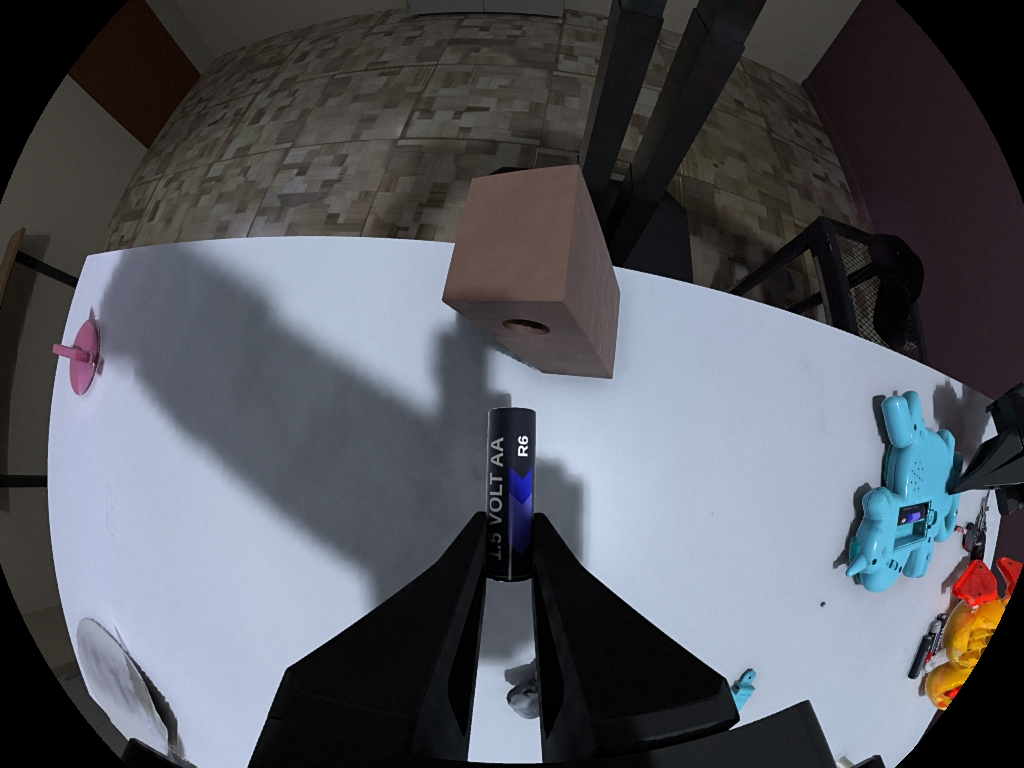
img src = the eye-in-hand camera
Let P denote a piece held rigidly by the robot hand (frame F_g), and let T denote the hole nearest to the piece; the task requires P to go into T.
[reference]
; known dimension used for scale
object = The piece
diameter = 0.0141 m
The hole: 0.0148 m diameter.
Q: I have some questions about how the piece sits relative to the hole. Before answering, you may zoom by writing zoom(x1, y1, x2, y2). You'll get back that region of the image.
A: zoom(280, 240, 650, 610)
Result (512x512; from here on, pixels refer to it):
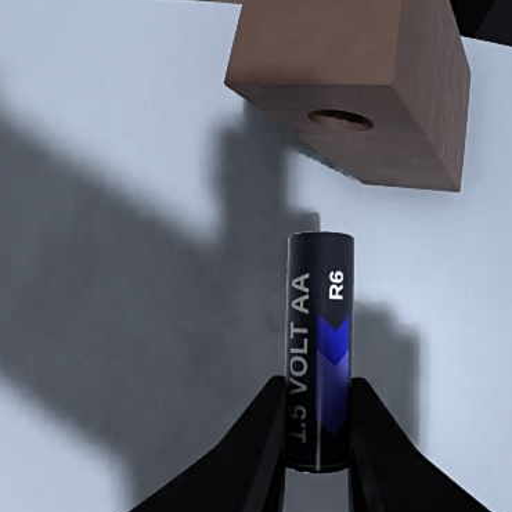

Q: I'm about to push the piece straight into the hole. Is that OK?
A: No. Swing the piece's tail end 8 deg left and 6 deg away from the camera, pivoting on its leading end. Then guide it straight in.

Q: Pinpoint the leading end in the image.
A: (321,235)

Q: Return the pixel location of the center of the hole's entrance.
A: (340,121)

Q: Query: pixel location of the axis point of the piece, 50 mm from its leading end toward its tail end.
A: (316,468)

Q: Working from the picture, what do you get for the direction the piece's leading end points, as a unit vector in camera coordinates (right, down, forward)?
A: [0.02, -0.97, 0.24]

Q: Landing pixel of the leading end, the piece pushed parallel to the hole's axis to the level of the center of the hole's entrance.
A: (339,121)

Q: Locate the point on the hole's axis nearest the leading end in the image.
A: (322,235)
